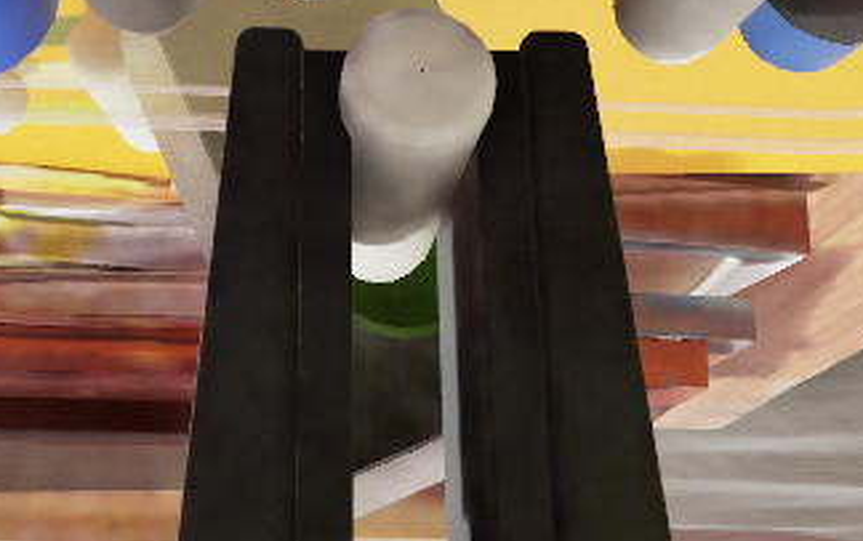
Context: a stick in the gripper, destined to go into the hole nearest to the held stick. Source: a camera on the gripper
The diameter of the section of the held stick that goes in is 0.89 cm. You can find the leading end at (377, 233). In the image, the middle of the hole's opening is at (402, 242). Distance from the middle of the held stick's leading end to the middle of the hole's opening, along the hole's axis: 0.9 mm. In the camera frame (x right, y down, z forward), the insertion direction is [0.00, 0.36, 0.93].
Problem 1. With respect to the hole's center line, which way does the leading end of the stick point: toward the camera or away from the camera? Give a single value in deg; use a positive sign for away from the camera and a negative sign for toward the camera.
0
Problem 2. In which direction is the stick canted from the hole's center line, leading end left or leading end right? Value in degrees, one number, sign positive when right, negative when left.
0
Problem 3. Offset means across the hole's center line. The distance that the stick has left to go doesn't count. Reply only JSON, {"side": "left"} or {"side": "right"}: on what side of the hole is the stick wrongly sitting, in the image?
{"side": "left"}
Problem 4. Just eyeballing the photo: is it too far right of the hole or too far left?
It's too far left.
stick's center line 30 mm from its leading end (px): (412, 108)
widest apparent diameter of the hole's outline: 173 px
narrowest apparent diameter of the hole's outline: 164 px
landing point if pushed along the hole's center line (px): (377, 236)
